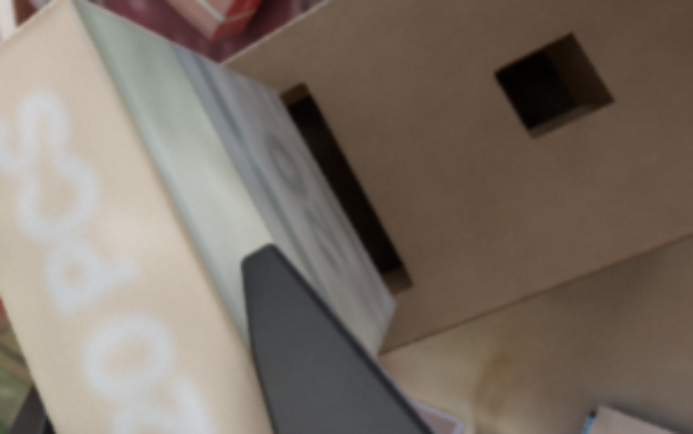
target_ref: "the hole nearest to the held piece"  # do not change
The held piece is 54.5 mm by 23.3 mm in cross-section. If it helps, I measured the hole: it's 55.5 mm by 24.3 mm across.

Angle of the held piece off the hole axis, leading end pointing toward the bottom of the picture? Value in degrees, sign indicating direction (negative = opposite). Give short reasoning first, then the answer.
Leading end at (288, 217)
50 mm back along its center line: (211, 238)
If it were straight, that would be at (229, 261)
The difference has a component of 21.3 px toward the top of the picture
At about 6.53 px/mm, that's 21.3 / 6.53 = 3.3 mm
Its rear end leans asin(3.3 / 50) = 4° that way, so its leading end points toward the bottom of the picture
Answer: 4
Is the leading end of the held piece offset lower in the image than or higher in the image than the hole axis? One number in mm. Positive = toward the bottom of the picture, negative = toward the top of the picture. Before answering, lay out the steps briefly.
Leading end at (288, 217), hole at (313, 202)
Gap along the axis ≈ 14.0 mm
Pushed straight in, it lands at (299, 210)
Its miss has a component of 7.8 px toward the bottom of the picture
Scale that way ≈ 4.01 px/mm
Offset = 7.8 / 4.01 = 1.9 mm
Answer: 1.9
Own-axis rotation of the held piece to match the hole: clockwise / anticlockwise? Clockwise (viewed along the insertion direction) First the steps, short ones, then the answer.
Across its leading end, its midline runs from (234, 115) to (349, 329)
Matched to the hole, that would run from (237, 113) to (345, 330)
So it's rolled about 2° anticlockwise
Answer: clockwise
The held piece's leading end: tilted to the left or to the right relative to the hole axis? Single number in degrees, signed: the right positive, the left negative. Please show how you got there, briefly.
Leading end at (288, 217)
50 mm back along its center line: (211, 238)
If it were straight, that would be at (229, 261)
The difference has a component of 18.5 px to the left
At about 6.31 px/mm, that's 18.5 / 6.31 = 2.9 mm
Its rear end leans asin(2.9 / 50) = 3° that way, so its leading end points to the right
Answer: 3
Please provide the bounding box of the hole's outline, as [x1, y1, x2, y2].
[220, 81, 415, 324]
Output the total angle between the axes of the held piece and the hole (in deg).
5 degrees
